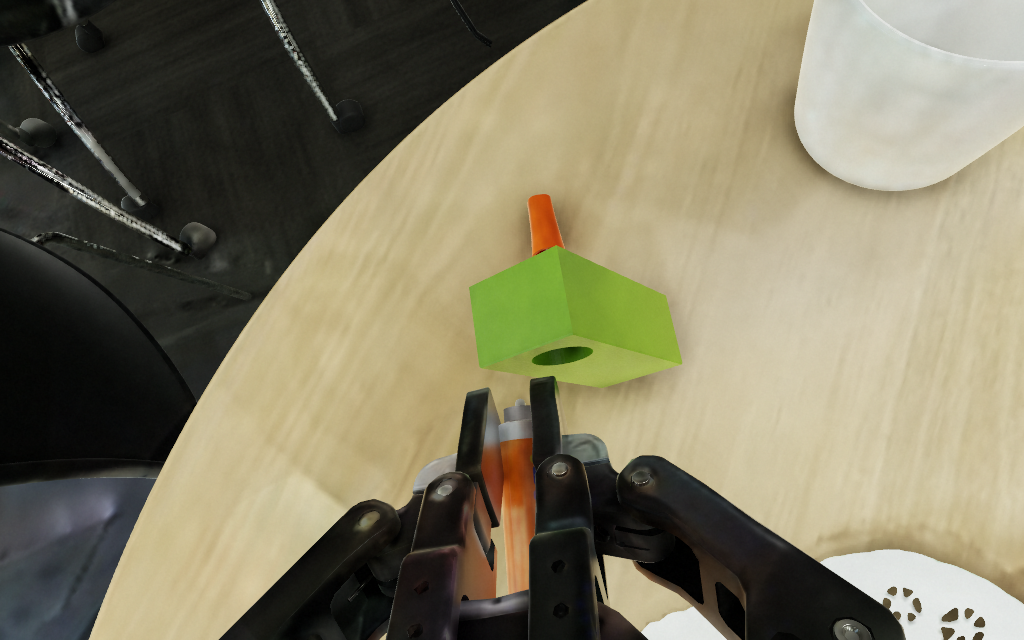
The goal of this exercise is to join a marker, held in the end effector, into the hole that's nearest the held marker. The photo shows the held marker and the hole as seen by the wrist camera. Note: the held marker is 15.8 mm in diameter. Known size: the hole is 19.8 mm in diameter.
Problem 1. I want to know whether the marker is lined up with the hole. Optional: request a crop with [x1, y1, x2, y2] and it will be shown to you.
[400, 330, 650, 580]
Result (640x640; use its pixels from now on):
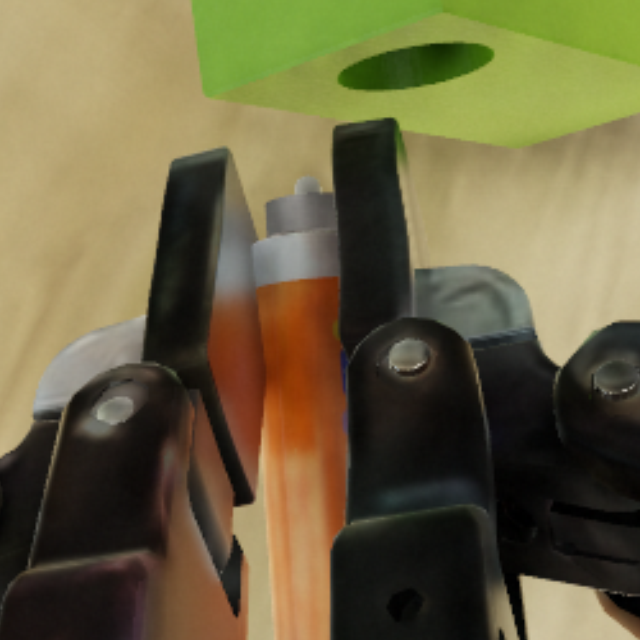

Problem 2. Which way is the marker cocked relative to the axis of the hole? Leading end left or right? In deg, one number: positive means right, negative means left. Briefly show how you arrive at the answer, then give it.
Leading end at (306, 175)
30 mm back along its center line: (327, 429)
If it were straight, that would be at (344, 427)
The difference has a component of 17.0 px left
At about 8.6 px/mm, that's 17.0 / 8.6 = 2.0 mm
Its back end leans asin(2.0 / 30) = 4° that way, so its leading end points right
Answer: 4

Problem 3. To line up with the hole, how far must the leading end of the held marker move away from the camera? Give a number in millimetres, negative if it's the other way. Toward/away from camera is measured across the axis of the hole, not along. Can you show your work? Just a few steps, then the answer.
Leading end at (306, 175), hole at (415, 67)
Gap along the axis ≈ 11.1 mm
Pushed straight in, it lands at (293, 88)
Its miss has a component of 1.5 px away from the camera
Scale that way ≈ 2.08 px/mm
Offset = 1.5 / 2.08 = 0.7 mm
Answer: -0.7

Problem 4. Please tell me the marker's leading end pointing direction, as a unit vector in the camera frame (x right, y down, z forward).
[-0.08, -0.94, 0.32]

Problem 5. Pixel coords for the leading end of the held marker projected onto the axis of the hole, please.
(431, 154)

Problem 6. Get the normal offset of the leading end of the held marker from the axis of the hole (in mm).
15.4 mm
